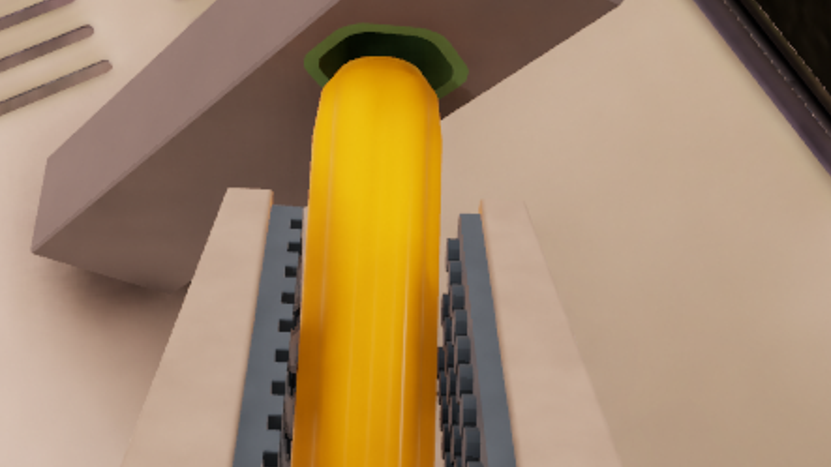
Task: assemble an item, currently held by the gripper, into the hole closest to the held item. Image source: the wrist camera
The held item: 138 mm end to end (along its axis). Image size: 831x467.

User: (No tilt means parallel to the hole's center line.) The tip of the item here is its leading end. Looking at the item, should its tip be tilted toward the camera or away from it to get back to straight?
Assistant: away

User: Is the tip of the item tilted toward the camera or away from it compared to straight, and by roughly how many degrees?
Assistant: Toward the camera, 4°

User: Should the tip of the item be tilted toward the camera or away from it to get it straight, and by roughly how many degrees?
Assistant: Away from the camera, 4°
